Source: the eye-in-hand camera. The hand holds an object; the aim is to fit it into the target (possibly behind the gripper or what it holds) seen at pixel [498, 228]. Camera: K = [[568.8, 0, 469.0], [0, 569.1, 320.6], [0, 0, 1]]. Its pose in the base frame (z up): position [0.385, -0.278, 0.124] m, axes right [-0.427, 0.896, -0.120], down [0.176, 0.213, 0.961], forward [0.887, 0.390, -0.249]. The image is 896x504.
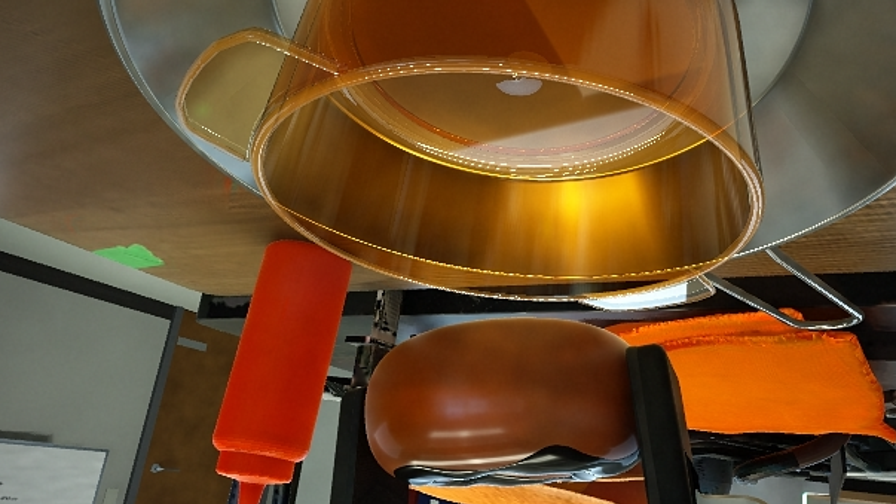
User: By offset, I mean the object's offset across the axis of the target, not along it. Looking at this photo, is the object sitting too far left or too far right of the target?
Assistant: It's sitting too far right.
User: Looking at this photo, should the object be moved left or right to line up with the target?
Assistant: It should be moved left.
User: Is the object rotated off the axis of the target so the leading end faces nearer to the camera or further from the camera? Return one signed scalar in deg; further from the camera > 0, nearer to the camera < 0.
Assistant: 4.6
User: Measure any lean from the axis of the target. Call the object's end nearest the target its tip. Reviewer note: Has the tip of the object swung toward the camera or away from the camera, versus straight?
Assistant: The tip has swung 4.6° away from the camera.
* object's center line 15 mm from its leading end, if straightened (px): (502, 415)
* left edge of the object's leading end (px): (402, 348)
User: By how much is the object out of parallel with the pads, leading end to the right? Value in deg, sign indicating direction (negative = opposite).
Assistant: 1.9
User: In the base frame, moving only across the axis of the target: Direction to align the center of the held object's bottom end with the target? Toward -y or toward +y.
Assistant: -y
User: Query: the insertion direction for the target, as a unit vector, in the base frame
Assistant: [0.00, 0.00, -1.00]
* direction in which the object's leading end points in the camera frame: [-0.01, -0.94, 0.33]
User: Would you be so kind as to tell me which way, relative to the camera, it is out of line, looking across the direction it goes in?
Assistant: Away from the camera
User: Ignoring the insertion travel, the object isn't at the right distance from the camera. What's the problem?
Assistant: It's too far from the camera.
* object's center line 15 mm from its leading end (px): (512, 415)
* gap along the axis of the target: 15.5 mm
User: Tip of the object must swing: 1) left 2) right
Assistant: 2
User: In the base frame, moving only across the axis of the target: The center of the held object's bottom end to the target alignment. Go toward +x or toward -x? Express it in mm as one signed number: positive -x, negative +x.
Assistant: 22.3
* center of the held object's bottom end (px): (510, 347)
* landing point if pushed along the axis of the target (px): (517, 280)
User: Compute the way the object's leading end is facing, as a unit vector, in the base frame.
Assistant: [0.13, -0.08, -0.99]
